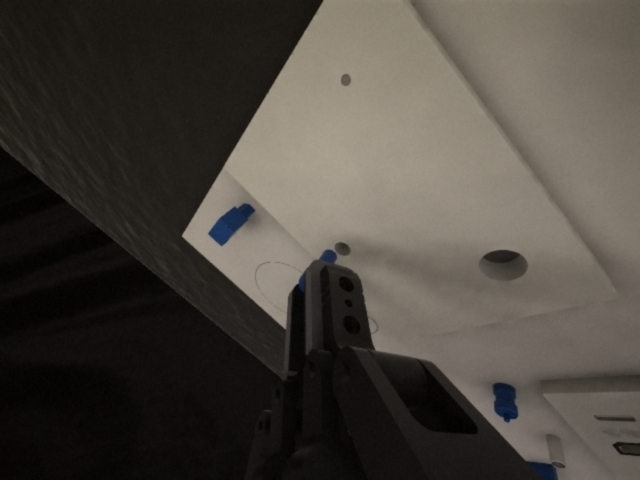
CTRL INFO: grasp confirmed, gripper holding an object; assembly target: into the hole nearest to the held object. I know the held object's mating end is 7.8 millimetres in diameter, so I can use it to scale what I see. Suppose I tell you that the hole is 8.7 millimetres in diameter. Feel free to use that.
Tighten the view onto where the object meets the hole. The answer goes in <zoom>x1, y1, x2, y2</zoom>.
<zoom>310, 190, 410, 290</zoom>
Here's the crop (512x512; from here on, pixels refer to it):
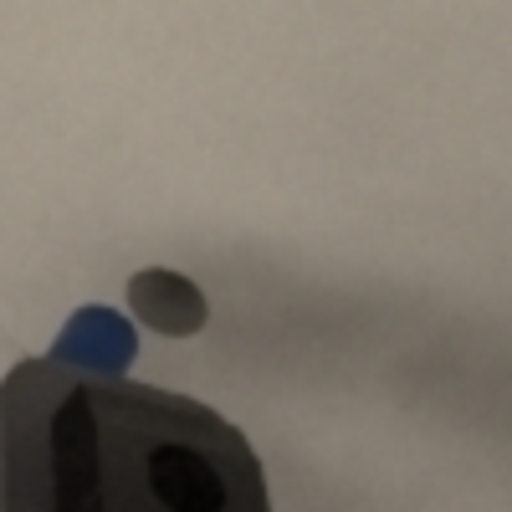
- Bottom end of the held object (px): [102, 335]
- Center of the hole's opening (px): [165, 304]
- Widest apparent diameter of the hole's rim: 85 px
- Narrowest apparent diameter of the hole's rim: 60 px
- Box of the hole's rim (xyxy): [126, 270, 205, 337]
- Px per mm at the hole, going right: 9.6
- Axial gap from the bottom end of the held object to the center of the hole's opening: 9.1 mm
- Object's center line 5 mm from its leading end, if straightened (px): [83, 367]
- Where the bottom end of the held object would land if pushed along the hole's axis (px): [134, 282]

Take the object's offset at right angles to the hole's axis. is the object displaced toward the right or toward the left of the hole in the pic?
toward the left

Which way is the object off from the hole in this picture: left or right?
left

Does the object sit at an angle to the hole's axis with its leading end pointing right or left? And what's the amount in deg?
0 deg

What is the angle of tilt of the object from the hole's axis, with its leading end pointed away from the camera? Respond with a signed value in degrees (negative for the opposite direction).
11
